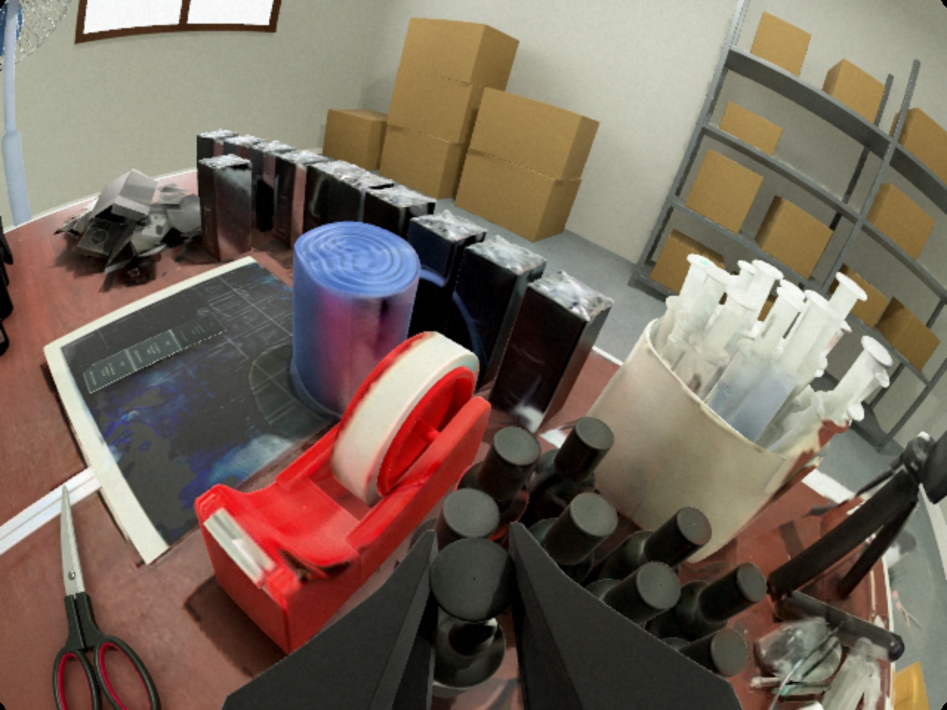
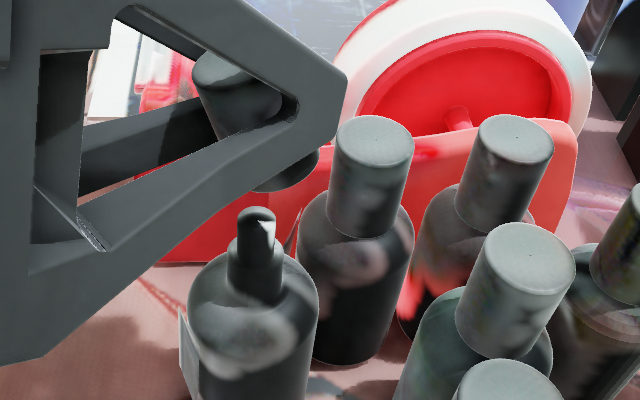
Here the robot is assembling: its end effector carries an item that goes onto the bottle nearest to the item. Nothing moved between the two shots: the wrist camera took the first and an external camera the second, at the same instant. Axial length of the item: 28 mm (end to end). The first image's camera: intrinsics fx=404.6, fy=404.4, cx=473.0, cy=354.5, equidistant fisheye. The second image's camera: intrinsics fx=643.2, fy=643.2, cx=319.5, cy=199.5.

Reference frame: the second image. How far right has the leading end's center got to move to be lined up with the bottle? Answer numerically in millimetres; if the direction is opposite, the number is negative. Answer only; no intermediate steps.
-4.1
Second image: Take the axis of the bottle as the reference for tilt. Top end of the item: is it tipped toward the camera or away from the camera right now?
away
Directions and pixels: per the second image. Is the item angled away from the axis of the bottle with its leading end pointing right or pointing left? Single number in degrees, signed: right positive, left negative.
19
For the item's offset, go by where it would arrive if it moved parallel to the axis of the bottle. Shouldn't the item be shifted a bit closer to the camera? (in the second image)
Yes
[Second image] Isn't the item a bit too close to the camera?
No
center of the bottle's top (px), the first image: (482, 625)
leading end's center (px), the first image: (474, 590)
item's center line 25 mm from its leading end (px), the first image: (473, 580)
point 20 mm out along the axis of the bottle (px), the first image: (502, 609)
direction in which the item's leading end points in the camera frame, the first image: [0.00, 0.63, 0.78]
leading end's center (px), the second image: (277, 163)
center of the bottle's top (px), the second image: (256, 220)
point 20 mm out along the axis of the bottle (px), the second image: (259, 155)
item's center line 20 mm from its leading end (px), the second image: (250, 92)
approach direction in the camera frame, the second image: [-0.09, 0.70, 0.71]
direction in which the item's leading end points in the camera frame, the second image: [0.23, 0.72, 0.65]
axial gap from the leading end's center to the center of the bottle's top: 9.6 mm
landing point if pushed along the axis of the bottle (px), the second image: (275, 192)
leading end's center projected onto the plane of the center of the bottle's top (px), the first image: (466, 599)
